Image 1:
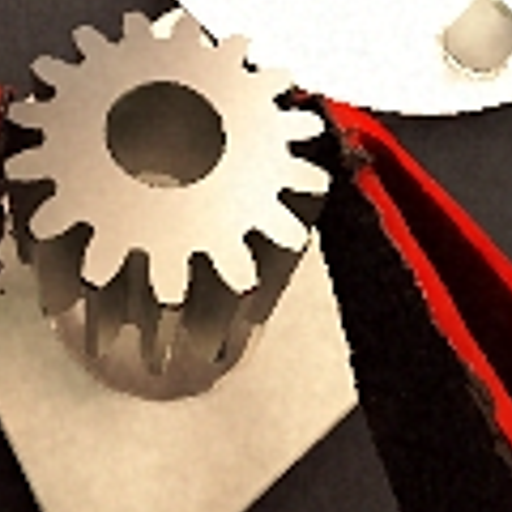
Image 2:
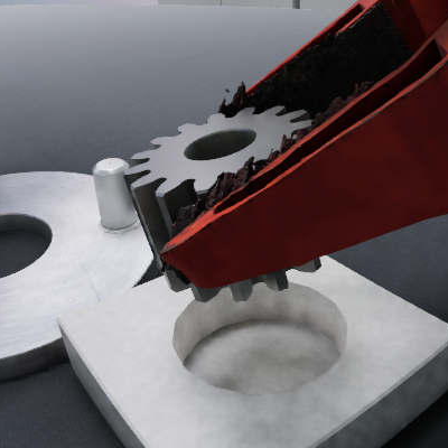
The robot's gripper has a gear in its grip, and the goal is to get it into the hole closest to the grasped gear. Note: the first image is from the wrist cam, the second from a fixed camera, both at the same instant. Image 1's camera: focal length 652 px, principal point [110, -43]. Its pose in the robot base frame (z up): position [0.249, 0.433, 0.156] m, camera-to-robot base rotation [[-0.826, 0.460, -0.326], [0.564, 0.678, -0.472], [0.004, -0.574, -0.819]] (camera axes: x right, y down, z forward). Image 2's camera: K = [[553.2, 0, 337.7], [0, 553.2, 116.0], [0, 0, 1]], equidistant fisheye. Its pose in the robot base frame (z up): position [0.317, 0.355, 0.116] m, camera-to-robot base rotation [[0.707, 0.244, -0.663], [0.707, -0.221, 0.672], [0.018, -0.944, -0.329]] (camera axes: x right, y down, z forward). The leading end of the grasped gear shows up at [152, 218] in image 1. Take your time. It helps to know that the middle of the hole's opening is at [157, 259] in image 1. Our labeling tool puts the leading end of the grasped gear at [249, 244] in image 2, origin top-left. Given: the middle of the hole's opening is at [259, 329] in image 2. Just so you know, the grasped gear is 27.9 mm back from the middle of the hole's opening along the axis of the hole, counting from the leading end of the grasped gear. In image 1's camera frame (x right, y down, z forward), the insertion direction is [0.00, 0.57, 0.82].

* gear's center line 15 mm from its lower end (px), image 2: [232, 186]
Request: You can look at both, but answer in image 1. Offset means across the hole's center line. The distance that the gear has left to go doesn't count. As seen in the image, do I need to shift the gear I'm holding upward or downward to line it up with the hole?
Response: downward
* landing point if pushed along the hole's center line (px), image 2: [257, 336]
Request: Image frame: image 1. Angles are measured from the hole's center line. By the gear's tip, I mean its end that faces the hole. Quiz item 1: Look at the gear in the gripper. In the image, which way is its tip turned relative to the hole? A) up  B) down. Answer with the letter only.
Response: B
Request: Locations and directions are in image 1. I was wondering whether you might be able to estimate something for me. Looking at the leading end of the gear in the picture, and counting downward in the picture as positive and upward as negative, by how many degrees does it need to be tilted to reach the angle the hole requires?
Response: -12°
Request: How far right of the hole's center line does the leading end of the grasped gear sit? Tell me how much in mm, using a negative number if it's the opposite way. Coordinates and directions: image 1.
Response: -2.4
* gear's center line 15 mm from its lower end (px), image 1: [159, 170]
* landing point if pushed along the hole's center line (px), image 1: [144, 254]
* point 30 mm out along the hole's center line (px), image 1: [169, 221]
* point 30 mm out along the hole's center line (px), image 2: [252, 230]
